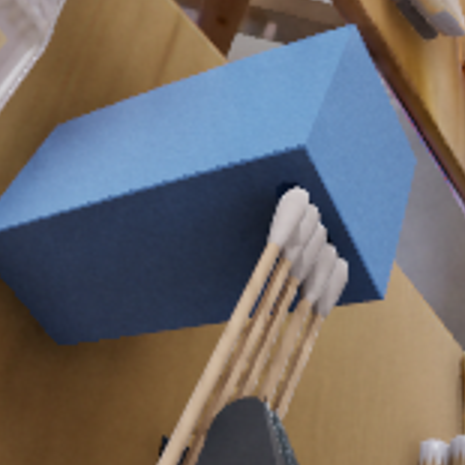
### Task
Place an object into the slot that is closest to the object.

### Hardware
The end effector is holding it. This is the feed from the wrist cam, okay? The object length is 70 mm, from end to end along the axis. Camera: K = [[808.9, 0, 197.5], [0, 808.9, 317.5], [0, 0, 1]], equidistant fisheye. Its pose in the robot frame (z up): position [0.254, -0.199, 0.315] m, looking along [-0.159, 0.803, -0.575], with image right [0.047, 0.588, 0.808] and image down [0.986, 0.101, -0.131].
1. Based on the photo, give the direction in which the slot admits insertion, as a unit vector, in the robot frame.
[-0.79, 0.62, 0.00]
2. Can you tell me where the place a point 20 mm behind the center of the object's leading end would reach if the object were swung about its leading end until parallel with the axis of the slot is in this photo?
[291, 310]
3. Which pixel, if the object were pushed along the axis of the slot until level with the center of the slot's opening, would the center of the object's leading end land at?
[323, 219]
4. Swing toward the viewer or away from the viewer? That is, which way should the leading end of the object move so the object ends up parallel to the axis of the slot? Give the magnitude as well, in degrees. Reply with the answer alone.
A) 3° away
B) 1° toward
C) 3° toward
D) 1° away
A
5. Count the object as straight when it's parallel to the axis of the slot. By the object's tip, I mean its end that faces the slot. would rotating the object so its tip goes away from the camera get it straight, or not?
yes
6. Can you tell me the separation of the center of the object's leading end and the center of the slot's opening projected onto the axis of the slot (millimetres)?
2
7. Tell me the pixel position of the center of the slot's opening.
[308, 230]
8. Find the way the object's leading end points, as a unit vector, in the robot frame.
[-0.79, 0.61, 0.08]
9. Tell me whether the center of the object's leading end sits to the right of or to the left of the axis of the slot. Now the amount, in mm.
2 mm right
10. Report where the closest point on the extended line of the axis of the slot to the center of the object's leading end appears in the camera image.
[305, 237]
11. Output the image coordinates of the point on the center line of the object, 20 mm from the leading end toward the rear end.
[283, 311]
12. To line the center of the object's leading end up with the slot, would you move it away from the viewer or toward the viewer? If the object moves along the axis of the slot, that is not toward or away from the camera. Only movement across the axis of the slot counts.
away
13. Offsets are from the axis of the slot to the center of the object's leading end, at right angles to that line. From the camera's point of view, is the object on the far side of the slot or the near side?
The near side
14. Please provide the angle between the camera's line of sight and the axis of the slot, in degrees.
43
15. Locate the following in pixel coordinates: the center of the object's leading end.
[320, 227]
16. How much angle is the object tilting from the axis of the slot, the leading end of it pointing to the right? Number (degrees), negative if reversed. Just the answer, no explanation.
3
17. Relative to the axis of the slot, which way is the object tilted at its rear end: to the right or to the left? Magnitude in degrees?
3° left
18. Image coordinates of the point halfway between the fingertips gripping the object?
[244, 392]
